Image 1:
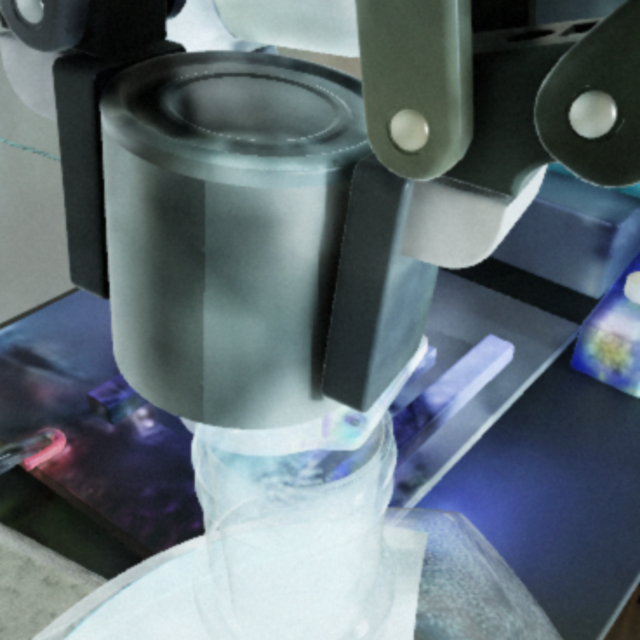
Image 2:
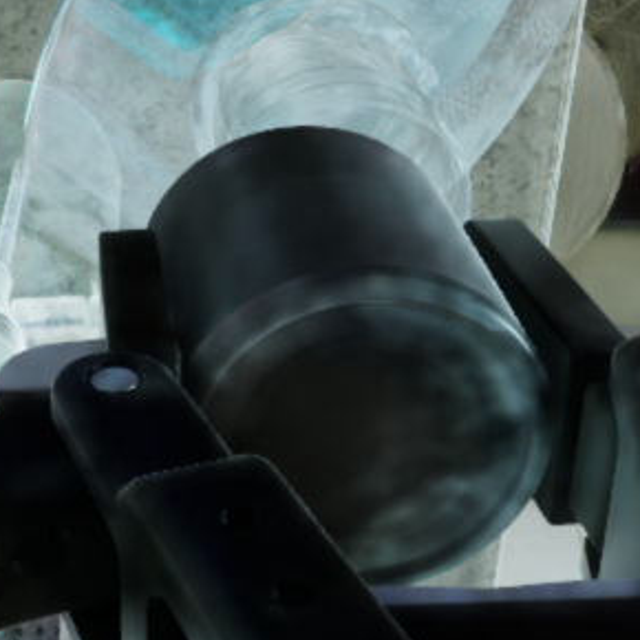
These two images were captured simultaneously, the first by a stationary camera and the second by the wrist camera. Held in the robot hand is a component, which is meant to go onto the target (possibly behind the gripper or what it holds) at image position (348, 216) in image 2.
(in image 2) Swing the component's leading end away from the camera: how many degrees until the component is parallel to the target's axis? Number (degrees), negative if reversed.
0
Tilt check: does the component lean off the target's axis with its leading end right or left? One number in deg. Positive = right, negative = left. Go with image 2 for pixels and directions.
-4
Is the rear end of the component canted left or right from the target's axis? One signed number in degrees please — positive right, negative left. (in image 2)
+4
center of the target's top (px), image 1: (295, 420)
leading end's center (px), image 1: (246, 344)
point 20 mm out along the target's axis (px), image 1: (295, 327)
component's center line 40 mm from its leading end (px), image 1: (255, 112)
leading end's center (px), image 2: (297, 269)
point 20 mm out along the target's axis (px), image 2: (370, 282)
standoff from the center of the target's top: 14 mm
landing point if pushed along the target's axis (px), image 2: (286, 223)
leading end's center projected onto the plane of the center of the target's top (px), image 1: (249, 407)
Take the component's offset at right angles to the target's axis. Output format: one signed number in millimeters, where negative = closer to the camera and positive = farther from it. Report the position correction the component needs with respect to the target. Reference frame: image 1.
-4
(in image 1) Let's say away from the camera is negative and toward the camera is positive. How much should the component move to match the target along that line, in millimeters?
+4 mm
